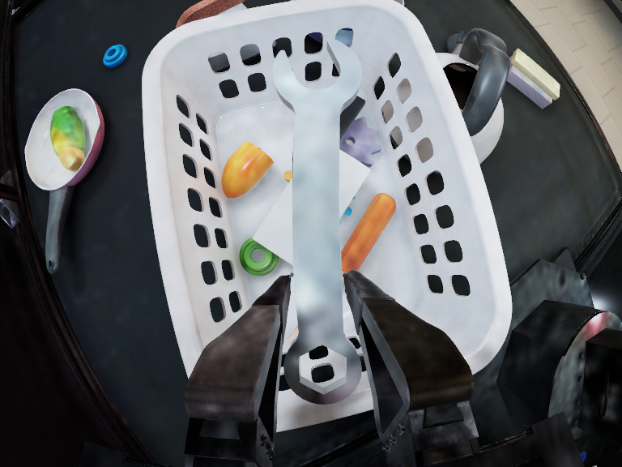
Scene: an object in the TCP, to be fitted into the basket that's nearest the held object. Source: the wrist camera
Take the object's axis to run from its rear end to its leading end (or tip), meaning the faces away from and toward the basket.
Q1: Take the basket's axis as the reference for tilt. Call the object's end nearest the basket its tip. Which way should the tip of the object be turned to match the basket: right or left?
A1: Left

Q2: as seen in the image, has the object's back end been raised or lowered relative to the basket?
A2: it's been lowered.

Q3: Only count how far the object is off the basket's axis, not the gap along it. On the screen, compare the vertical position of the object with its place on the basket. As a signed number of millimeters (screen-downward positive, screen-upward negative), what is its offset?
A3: +24.7 mm
